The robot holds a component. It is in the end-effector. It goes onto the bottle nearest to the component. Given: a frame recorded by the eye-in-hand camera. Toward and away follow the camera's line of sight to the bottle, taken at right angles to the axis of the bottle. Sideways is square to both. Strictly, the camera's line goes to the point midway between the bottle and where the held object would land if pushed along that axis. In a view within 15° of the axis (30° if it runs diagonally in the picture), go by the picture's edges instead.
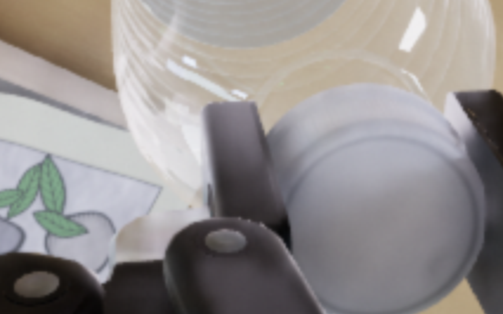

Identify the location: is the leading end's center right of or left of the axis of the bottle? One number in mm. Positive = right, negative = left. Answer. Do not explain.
0.1
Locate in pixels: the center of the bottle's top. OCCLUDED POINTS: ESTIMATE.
[340, 146]
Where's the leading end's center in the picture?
[358, 187]
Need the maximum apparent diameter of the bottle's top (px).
201 px
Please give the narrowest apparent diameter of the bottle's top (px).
182 px
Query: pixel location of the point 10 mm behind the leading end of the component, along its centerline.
[374, 221]
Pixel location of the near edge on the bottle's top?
[302, 59]
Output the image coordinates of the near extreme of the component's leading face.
[317, 92]
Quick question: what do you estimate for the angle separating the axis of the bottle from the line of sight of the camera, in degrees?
25.5°
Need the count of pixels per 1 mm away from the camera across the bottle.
6.6
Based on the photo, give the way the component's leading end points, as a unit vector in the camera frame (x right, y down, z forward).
[-0.05, -0.31, 0.95]
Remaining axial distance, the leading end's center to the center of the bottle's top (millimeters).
13.4 mm
